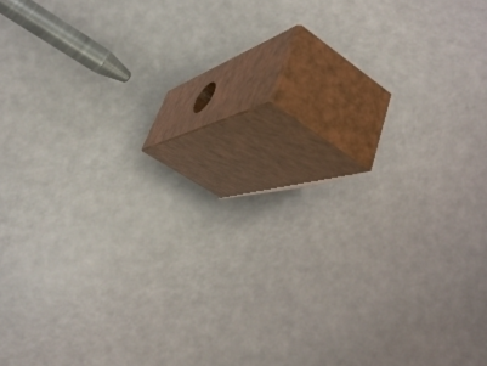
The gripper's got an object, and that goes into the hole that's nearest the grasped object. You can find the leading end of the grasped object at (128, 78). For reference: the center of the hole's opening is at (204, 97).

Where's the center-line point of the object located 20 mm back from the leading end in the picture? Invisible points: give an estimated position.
(51, 29)

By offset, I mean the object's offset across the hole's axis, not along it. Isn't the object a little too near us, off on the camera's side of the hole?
No

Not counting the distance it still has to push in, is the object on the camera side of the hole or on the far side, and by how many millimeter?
On the far side, 2.6 mm.

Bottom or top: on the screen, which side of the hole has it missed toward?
bottom

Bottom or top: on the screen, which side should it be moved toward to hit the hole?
top

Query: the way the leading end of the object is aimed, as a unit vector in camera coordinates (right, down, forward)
[0.78, 0.51, 0.36]

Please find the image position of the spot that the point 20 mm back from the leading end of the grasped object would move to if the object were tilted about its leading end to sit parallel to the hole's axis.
(51, 29)

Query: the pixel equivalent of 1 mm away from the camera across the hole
1.5
